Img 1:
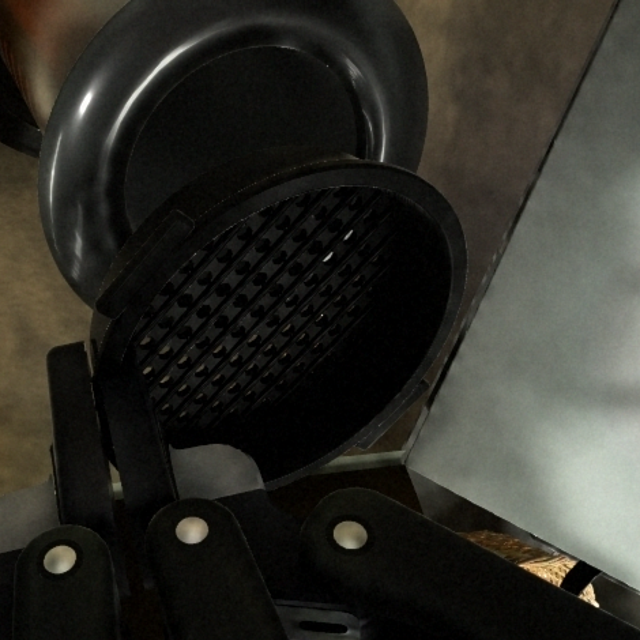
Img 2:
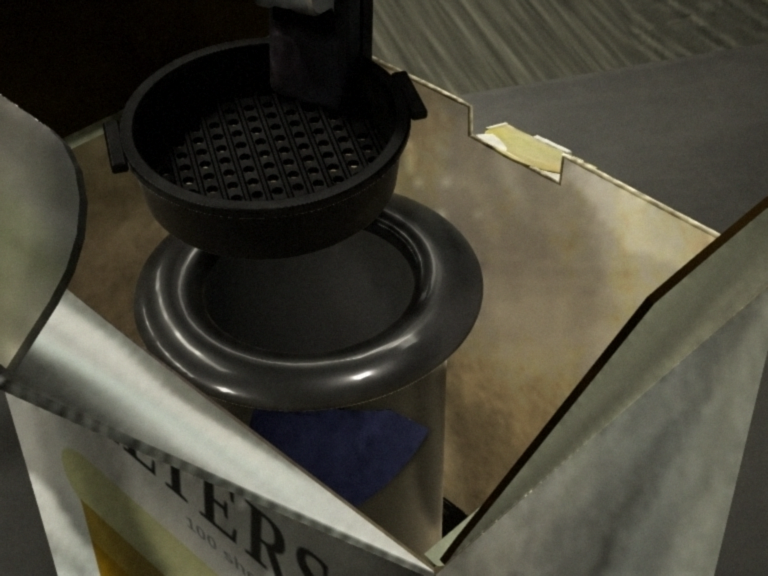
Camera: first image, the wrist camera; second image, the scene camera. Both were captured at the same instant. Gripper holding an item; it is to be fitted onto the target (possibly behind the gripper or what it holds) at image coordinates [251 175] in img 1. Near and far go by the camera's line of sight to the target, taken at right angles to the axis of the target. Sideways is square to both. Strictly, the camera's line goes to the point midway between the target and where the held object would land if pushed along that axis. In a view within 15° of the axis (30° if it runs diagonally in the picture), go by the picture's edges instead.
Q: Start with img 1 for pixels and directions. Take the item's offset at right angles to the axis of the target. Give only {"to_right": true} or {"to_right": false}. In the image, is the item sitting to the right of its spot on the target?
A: {"to_right": false}
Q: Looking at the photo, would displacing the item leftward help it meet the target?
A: No
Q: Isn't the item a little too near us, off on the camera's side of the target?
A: No
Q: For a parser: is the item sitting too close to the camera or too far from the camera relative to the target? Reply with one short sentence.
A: It is too far from the camera.
